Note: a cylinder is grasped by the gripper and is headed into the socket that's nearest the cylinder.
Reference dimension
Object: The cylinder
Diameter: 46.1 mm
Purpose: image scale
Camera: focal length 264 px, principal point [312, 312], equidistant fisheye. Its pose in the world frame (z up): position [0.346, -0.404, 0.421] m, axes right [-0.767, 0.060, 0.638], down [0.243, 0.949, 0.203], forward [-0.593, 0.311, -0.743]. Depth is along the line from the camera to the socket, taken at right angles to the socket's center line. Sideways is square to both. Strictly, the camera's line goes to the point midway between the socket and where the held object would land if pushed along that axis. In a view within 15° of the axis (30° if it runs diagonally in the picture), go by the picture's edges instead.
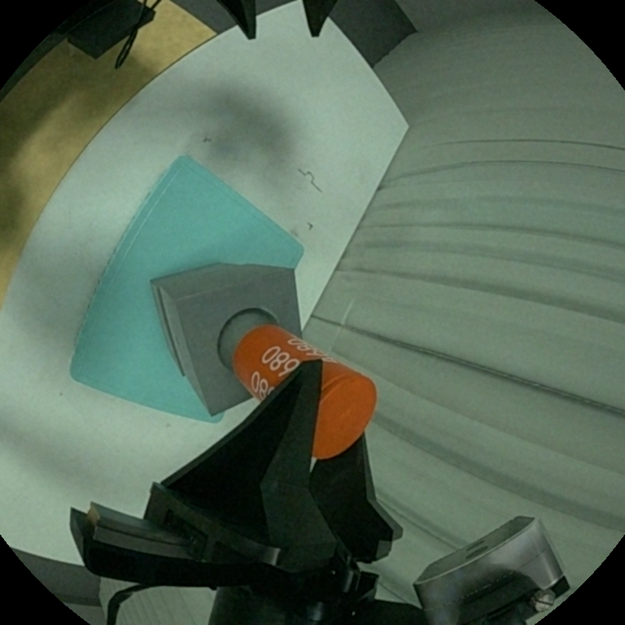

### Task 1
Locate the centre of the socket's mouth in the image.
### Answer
[251, 343]
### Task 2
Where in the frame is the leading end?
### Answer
[264, 357]
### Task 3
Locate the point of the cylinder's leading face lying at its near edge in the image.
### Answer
[239, 340]
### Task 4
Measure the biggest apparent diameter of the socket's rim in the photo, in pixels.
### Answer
70
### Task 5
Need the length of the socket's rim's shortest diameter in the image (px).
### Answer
59
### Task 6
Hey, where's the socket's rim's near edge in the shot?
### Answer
[224, 324]
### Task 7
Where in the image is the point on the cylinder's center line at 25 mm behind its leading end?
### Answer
[283, 372]
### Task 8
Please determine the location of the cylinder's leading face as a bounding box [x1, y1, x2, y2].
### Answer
[232, 324, 292, 386]
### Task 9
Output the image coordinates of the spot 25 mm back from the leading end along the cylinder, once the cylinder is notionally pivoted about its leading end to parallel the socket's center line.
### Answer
[284, 370]
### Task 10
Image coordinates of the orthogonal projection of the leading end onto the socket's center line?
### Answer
[261, 349]
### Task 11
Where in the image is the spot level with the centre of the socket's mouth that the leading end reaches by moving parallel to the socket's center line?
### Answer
[253, 350]
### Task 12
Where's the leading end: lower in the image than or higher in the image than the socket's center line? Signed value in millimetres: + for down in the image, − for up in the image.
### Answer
3
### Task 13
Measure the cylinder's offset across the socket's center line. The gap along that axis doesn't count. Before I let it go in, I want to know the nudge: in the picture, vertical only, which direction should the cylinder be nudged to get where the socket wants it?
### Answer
Up
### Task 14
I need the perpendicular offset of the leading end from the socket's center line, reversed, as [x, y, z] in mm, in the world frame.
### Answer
[1.3, -6.1, 0.0]
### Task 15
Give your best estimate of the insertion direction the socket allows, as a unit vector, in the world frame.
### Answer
[0.00, 0.00, -1.00]
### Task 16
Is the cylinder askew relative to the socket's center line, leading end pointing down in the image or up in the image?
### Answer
up
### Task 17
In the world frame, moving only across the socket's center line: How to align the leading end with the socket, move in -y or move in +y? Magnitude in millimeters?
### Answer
6 mm -y
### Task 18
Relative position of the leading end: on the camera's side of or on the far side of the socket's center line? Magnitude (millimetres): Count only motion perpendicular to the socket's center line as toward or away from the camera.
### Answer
5 mm to the far side
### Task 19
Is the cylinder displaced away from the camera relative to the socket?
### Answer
Yes
